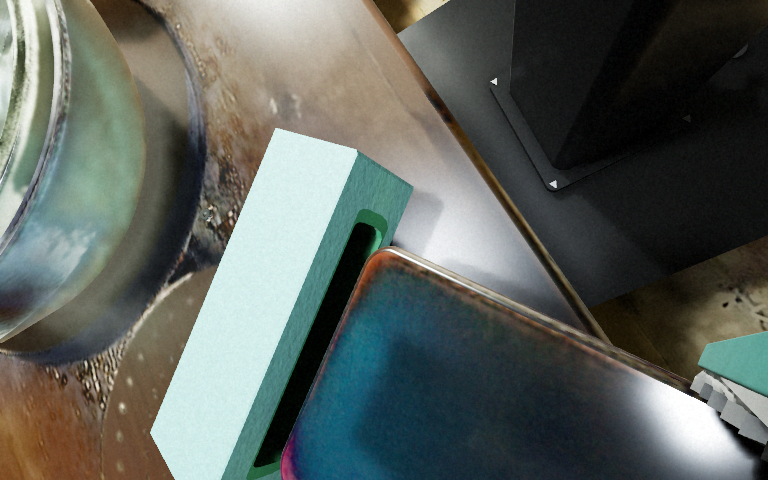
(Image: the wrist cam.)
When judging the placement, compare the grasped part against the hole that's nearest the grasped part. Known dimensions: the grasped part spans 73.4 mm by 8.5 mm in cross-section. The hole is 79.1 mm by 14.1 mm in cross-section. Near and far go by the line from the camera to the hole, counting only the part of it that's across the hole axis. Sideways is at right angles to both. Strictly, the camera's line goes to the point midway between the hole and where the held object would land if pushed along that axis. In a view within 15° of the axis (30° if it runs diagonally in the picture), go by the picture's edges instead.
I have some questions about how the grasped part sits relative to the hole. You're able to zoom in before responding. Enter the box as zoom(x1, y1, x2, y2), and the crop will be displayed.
zoom(140, 20, 600, 480)
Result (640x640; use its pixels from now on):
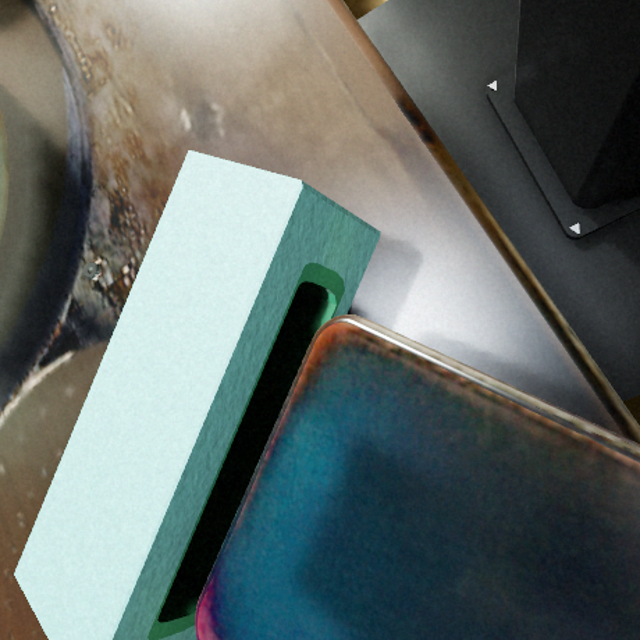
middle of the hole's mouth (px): (251, 453)
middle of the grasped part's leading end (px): (265, 468)
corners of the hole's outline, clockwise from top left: (301, 278), (341, 294), (206, 609), (154, 625)
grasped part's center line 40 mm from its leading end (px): (423, 599)
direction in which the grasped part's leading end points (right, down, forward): [-0.72, -0.33, 0.61]
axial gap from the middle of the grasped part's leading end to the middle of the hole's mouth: 6.9 mm
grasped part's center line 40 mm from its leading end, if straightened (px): (424, 598)
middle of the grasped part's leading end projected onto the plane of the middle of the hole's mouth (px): (244, 451)
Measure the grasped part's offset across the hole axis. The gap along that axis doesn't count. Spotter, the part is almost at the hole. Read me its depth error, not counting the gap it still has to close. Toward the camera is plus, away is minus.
+2.4 mm
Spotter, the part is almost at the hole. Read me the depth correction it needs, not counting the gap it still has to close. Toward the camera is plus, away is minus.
-2.4 mm
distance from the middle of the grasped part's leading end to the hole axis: 2.4 mm
